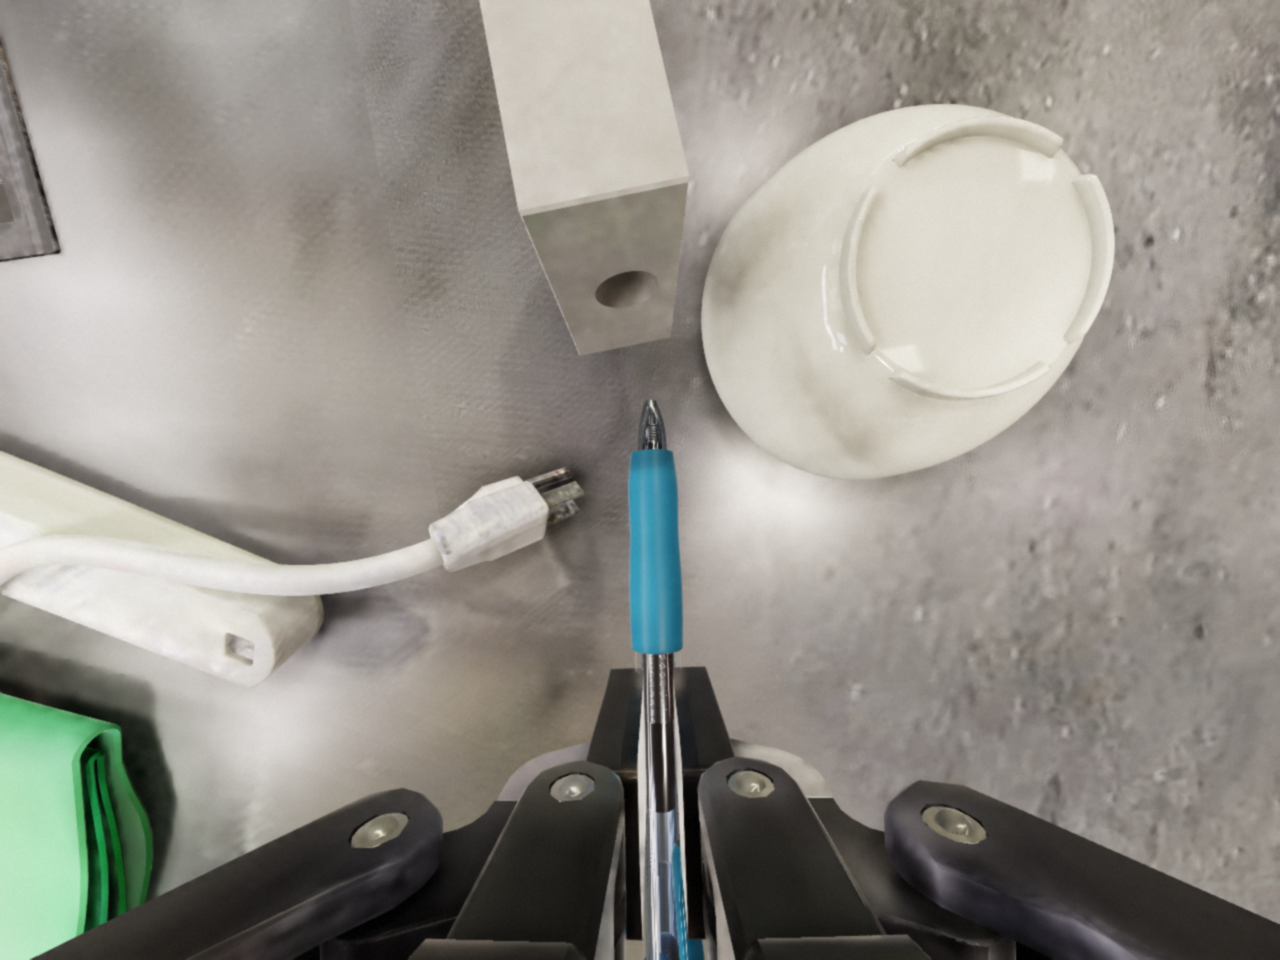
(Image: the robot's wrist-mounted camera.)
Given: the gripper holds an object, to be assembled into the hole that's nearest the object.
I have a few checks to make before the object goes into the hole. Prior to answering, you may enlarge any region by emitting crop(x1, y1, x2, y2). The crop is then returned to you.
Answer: crop(430, 220, 850, 640)
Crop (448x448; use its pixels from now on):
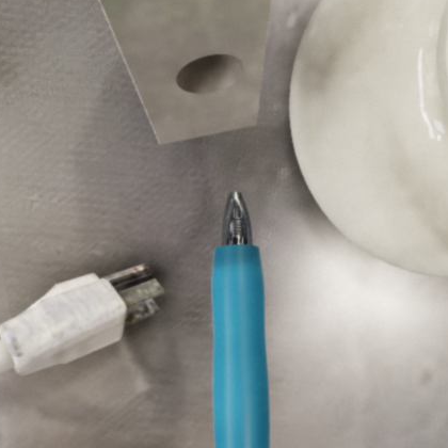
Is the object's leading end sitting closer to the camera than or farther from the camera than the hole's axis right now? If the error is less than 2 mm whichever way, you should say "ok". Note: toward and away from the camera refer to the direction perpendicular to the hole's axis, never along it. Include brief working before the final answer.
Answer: Leading end at [235, 193], hole at [210, 75]
Gap along the axis ≈ 25.7 mm
Pushed straight in, it lands at [212, 82]
Its miss has a component of 7.2 px farther from the camera
Scale that way ≈ 2.36 px/mm
Offset = 7.2 / 2.36 = 3.1 mm
So: Farther
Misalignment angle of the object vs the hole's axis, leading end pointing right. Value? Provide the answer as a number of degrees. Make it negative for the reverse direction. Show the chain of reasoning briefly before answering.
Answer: Leading end at [235, 193]
30 mm back along its center line: [239, 333]
If it were straight, that would be at [263, 331]
The difference has a component of 23.9 px left
At about 4.82 px/mm, that's 23.9 / 4.82 = 5.0 mm
Its rear end leans asin(5.0 / 30) = 10° that way, so its leading end points right
So: 10
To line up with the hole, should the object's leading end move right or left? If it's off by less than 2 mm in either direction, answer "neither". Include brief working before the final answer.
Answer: Leading end at [235, 193], hole at [210, 75]
Gap along the axis ≈ 25.7 mm
Pushed straight in, it lands at [212, 82]
Its miss has a component of 0.1 px right
Scale that way ≈ 4.6 px/mm
Offset = 0.1 / 4.6 = 0.0 mm
So: neither
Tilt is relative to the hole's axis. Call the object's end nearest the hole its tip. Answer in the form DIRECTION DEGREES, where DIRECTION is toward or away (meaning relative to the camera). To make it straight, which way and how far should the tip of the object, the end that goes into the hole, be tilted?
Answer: toward 4
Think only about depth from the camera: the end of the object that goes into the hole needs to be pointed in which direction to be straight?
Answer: Toward the camera
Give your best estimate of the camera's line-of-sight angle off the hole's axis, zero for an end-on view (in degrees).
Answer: 61°
